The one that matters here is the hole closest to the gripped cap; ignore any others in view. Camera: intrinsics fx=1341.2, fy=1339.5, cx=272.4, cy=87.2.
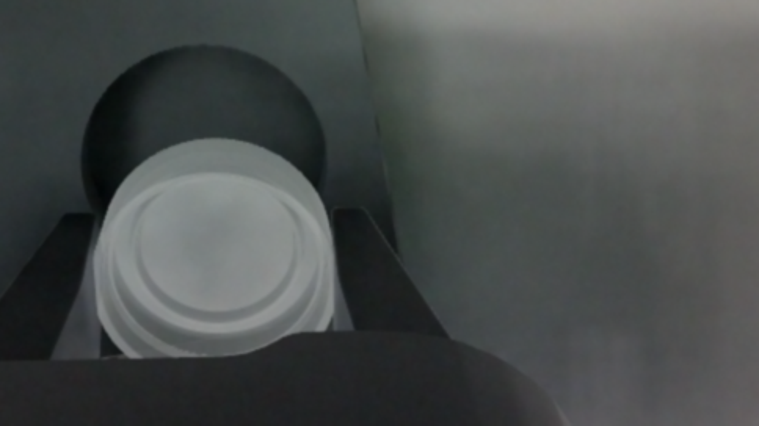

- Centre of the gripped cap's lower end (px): [217, 239]
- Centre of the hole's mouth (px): [204, 164]
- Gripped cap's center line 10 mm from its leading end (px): [214, 278]
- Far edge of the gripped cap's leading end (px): [208, 336]
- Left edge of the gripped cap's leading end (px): [104, 229]
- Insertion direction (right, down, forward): [-0.02, -0.24, 0.97]
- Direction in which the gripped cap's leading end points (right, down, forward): [-0.01, -0.37, 0.93]
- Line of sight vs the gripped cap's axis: 28°
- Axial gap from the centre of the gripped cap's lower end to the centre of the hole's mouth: 4 mm
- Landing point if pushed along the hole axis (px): [218, 229]

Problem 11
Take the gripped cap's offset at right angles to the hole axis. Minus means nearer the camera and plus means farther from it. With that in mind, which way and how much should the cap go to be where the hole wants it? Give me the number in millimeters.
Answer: -9 mm

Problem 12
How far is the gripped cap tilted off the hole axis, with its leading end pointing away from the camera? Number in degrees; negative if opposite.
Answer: -8
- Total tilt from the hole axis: 8°
